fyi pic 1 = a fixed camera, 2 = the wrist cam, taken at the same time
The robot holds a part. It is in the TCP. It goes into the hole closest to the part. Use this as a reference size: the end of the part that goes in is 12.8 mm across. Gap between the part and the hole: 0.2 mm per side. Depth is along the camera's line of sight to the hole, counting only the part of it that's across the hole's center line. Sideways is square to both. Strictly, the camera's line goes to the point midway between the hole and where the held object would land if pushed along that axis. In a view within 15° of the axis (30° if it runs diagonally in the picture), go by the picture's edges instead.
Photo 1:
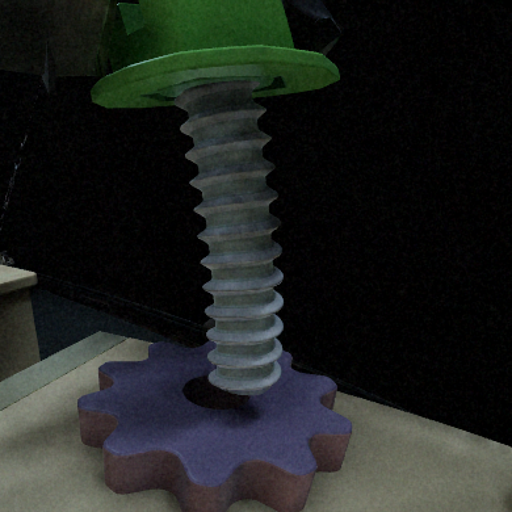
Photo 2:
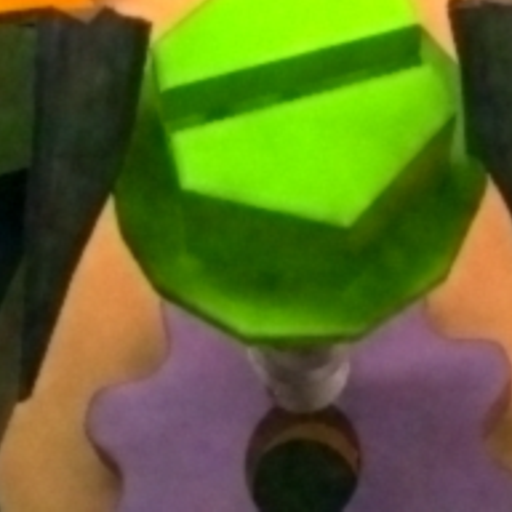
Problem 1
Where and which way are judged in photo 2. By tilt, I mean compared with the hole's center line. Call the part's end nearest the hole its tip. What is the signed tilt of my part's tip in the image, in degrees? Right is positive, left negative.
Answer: -5°
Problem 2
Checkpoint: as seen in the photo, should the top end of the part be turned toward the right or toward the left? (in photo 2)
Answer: left
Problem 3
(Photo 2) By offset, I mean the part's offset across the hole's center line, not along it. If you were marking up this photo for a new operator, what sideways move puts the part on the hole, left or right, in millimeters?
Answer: Left, 2.5 mm
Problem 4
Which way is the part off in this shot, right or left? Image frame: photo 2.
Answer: It's off to the right.
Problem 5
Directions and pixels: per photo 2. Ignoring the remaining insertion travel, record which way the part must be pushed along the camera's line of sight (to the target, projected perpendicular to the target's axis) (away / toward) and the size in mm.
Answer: Toward, 8.0 mm
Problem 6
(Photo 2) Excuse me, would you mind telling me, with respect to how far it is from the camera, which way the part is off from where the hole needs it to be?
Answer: Too far from the camera
